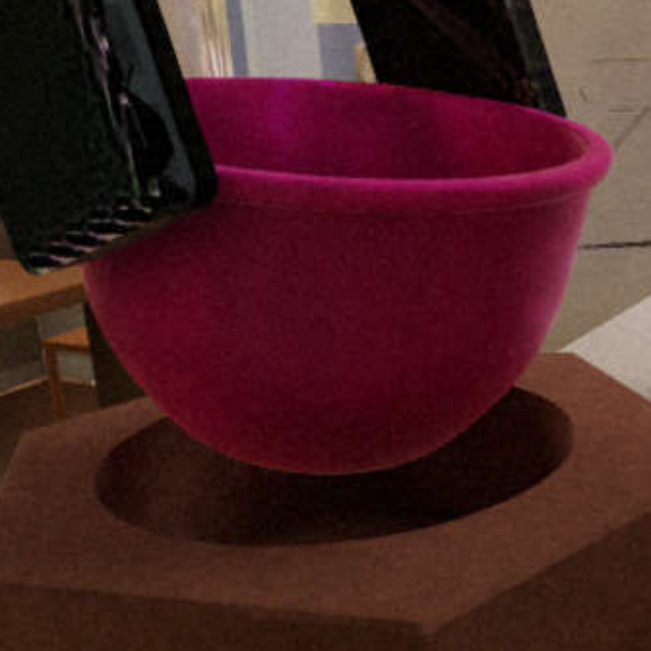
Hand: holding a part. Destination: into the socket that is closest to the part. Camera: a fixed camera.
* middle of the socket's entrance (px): (333,441)
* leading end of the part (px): (315,407)
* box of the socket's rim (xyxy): [93, 372, 573, 545]
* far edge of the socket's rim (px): (325,377)
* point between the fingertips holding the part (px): (358,230)
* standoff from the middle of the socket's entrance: 3.5 mm
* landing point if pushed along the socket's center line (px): (318,435)

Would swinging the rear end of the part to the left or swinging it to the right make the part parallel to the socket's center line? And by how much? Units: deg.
left, 9°

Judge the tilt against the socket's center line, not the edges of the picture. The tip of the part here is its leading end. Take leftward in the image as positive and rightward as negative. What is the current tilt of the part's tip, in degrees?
9°

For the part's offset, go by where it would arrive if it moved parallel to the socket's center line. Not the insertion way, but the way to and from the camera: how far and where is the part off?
2.9 mm too far from the camera

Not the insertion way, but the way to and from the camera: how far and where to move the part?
2.9 mm closer to the camera

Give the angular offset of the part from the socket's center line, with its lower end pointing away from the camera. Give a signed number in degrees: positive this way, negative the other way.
9

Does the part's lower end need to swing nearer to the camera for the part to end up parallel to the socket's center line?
yes
